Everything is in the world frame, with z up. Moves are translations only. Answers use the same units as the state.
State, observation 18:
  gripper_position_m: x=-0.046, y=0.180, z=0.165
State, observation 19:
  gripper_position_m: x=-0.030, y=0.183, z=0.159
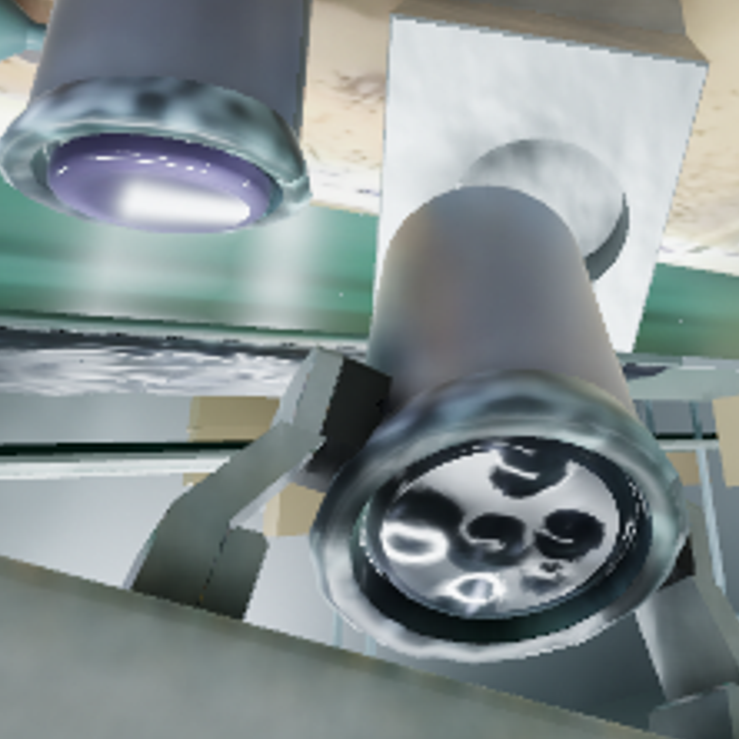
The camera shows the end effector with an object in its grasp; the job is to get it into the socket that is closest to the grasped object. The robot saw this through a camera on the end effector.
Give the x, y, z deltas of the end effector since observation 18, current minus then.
x=0.016, y=0.003, z=-0.006

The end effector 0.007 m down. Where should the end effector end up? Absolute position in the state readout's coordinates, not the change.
x=-0.030, y=0.183, z=0.152
